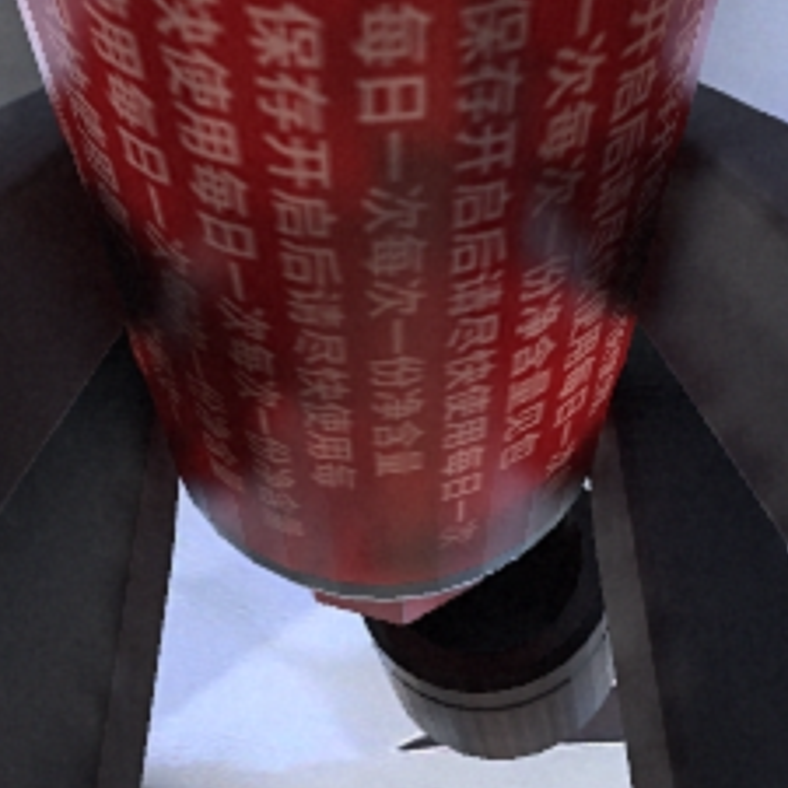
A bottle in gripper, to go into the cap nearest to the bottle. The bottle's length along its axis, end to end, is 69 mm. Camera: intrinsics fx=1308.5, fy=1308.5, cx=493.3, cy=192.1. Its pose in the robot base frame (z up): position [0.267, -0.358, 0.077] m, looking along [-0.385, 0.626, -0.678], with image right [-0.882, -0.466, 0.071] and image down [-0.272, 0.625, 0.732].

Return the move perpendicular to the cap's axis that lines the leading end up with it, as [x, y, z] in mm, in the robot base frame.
[-4.2, -2.9, -1.9]
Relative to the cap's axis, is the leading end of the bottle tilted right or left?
Left
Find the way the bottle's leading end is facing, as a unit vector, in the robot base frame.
[-0.42, 0.90, -0.10]
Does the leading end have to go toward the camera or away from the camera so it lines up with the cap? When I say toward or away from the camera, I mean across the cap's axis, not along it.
Away
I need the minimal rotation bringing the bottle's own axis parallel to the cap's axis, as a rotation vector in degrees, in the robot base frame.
[5, 3, 9]
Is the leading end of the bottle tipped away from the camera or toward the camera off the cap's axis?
Away
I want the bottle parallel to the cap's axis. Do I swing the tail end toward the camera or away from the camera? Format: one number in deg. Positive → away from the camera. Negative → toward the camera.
7
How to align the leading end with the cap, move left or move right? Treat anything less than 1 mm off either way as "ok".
Right
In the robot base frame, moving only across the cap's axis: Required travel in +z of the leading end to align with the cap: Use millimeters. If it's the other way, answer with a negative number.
-1.9
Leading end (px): [390, 512]
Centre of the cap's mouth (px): [482, 555]
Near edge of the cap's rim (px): [511, 648]
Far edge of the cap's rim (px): [456, 470]
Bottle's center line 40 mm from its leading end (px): [381, 135]
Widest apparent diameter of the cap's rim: 203 px
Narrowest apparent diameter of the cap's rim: 184 px
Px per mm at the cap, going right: 13.4
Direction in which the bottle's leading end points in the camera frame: [-0.05, 0.60, 0.80]
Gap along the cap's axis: 11.2 mm
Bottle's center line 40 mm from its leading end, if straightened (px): [246, 80]
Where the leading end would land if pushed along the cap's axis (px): [415, 586]
